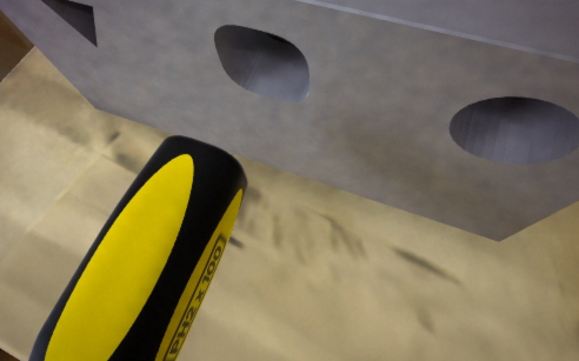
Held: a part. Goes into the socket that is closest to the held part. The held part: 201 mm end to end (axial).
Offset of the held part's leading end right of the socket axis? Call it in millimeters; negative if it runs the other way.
-1.4
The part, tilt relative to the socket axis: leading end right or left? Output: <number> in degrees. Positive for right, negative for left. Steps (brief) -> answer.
Leading end at (212, 154)
50 mm back along its center line: (113, 344)
If it were straight, that would be at (115, 345)
The difference has a component of 1.5 px left
At about 4.65 px/mm, that's 1.5 / 4.65 = 0.3 mm
Its back end leans asin(0.3 / 50) = 0° that way
Answer: 0
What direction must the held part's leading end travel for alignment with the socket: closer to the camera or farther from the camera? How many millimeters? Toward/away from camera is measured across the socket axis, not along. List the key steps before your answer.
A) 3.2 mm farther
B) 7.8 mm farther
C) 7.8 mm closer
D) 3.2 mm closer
Leading end at (212, 154), socket at (262, 67)
Gap along the axis ≈ 28.9 mm
Pushed straight in, it lands at (255, 70)
Its miss has a component of 6.3 px farther from the camera
Scale that way ≈ 1.96 px/mm
Offset = 6.3 / 1.96 = 3.2 mm
Answer: D
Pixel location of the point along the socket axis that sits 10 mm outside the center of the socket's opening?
(248, 95)
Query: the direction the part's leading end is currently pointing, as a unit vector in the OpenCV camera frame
[0.38, -0.87, 0.33]
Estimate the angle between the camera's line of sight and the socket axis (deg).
56°
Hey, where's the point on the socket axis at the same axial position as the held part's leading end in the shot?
(219, 153)
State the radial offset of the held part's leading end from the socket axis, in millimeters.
3.5 mm
